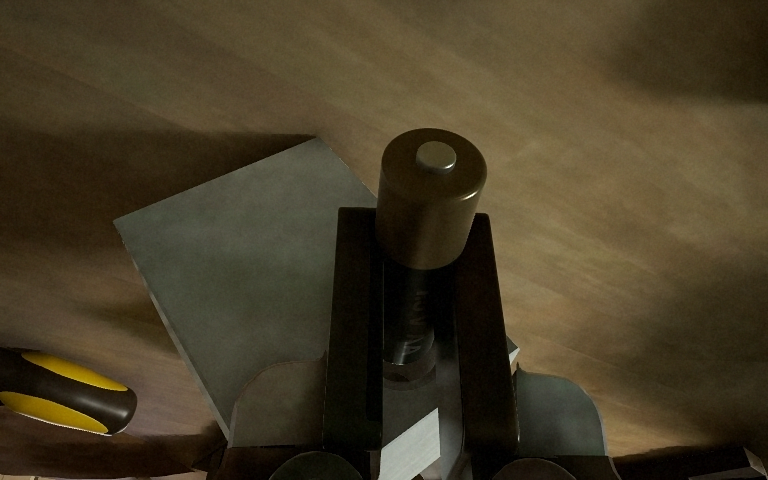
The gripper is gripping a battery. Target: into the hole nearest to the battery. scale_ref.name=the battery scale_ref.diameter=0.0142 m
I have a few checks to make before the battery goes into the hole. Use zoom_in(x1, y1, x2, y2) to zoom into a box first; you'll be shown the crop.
zoom_in(240, 100, 560, 420)
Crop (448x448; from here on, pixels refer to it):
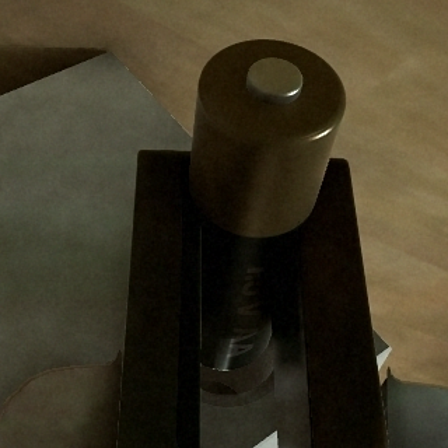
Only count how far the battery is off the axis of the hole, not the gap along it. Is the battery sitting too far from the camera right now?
Yes
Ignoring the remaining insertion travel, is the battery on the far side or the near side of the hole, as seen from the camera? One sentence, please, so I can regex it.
It is on the far side.
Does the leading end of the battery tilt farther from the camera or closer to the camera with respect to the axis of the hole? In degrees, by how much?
1° farther
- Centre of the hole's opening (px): [224, 343]
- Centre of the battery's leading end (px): [221, 328]
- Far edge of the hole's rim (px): [234, 297]
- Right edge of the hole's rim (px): [278, 355]
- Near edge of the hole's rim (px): [213, 393]
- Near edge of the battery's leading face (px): [212, 372]
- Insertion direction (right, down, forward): [-0.08, 0.62, 0.78]
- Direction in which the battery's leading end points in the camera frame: [-0.08, 0.61, 0.79]
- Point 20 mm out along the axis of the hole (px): [241, 269]
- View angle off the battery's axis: 28°
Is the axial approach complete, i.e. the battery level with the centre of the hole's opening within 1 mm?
Yes
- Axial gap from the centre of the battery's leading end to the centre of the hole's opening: 0.7 mm
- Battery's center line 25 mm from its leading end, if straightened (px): [242, 229]
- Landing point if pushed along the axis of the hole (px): [221, 331]
